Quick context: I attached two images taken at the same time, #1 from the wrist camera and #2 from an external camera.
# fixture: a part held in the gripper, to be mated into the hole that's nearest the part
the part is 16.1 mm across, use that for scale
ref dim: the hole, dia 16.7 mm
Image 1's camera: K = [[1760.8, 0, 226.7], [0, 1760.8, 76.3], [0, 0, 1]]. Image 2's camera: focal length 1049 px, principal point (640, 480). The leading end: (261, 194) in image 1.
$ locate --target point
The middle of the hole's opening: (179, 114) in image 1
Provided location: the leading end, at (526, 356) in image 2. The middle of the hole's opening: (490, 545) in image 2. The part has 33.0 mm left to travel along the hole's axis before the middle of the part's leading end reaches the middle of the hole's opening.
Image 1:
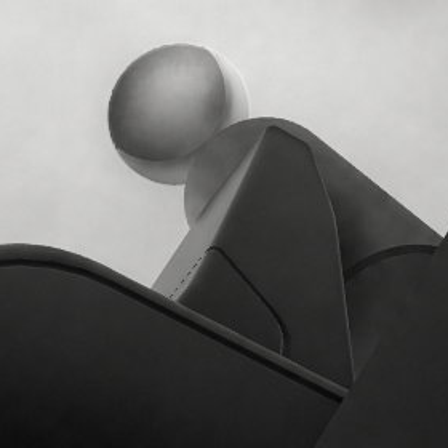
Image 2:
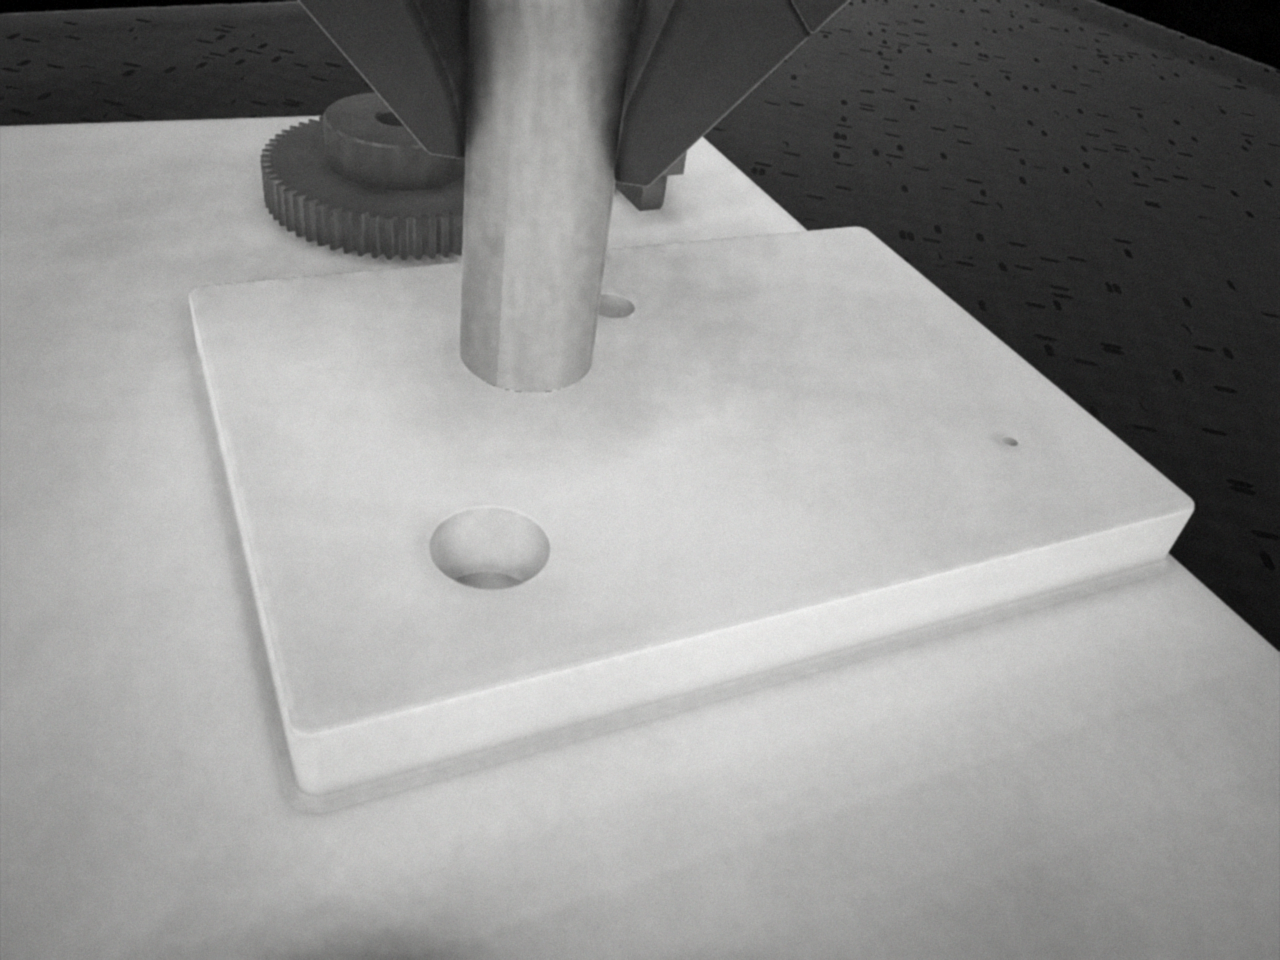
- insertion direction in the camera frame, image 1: [-0.21, -0.15, 0.97]
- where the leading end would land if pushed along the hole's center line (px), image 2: (512, 552)
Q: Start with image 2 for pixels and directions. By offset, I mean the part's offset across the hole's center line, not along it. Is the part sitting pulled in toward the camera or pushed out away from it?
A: Pulled in toward the camera, 1.2 mm.
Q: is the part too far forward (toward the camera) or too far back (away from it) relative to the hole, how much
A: too far forward, 1.2 mm
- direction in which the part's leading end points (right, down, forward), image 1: [-0.21, -0.17, 0.96]
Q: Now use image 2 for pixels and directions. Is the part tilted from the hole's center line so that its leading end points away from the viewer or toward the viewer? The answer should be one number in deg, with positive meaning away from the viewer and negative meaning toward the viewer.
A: 1
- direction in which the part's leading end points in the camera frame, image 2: [-0.14, 0.76, 0.64]
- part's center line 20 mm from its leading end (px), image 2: (538, 204)
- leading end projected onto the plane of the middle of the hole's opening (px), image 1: (198, 134)
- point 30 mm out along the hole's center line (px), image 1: (232, 165)
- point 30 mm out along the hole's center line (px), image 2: (499, 369)
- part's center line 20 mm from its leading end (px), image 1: (311, 247)
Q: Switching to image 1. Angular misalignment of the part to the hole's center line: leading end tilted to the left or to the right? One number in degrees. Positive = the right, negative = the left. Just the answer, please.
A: 0
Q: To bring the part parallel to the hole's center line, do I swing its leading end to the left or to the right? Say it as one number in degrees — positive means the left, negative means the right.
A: 0
